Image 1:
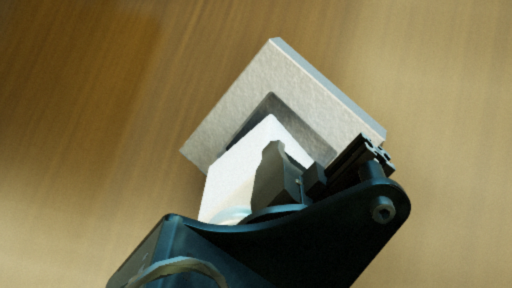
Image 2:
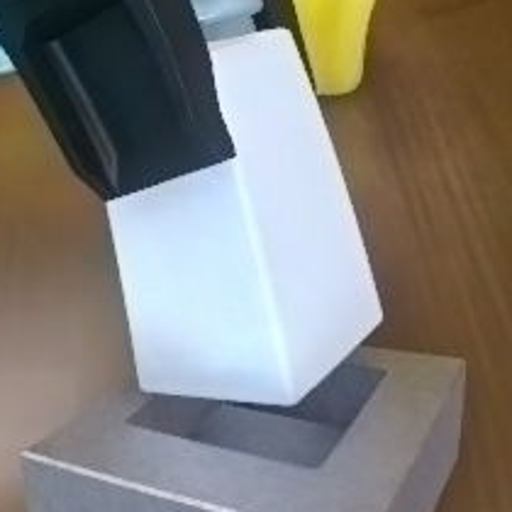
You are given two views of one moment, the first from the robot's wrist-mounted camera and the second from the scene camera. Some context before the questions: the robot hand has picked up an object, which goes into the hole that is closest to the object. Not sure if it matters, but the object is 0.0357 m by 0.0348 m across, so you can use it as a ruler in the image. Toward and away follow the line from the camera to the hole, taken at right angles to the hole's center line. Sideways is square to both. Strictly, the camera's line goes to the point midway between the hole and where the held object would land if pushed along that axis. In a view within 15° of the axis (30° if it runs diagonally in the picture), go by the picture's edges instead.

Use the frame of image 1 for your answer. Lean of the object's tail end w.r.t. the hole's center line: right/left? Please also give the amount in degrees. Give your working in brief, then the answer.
Leading end at (267, 172)
10 mm back along its center line: (266, 180)
If it were straight, that would be at (262, 178)
The difference has a component of 4.0 px right
At about 2.52 px/mm, that's 4.0 / 2.52 = 1.6 mm
Its tail end leans asin(1.6 / 10) = 9° that way, so its leading end points left
=> 9° right
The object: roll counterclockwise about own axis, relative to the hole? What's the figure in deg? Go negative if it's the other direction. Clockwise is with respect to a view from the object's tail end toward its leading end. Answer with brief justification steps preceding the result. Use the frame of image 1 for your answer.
Across its leading end, its midline runs from (238, 141) to (296, 202)
Matched to the hole, that would run from (233, 145) to (300, 198)
So it's rolled about 8° clockwise
=> -8
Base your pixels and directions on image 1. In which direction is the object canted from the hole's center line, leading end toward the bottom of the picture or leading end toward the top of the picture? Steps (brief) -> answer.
Leading end at (267, 172)
10 mm back along its center line: (266, 180)
If it were straight, that would be at (262, 178)
The difference has a component of 2.3 px toward the bottom of the picture
At about 2.49 px/mm, that's 2.3 / 2.49 = 0.9 mm
Its tail end leans asin(0.9 / 10) = 5° that way, so its leading end points toward the top of the picture
=> up
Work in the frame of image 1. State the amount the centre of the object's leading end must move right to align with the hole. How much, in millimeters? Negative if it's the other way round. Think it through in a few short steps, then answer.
Leading end at (267, 172), hole at (275, 154)
Gap along the axis ≈ 4.6 mm
Pushed straight in, it lands at (270, 169)
Its miss has a component of 5.3 px left
Scale that way ≈ 2.4 px/mm
Offset = 5.3 / 2.4 = 2.2 mm
=> +2.2
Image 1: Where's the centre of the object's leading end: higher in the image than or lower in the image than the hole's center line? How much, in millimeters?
6.2 mm lower
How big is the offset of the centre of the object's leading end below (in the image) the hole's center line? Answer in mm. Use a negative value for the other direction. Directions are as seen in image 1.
+6.2
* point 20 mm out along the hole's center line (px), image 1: (264, 166)
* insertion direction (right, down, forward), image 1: [0.23, -0.21, 0.95]
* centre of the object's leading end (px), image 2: (264, 357)
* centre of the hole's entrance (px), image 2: (262, 397)
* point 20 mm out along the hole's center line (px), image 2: (258, 289)
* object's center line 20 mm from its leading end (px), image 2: (240, 253)
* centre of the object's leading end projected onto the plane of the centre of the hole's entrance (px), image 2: (265, 380)
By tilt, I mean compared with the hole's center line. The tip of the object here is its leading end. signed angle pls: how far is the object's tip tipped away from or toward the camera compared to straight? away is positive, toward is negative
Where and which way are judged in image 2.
-3°
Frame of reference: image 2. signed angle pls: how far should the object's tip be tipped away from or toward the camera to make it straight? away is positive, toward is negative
+3°
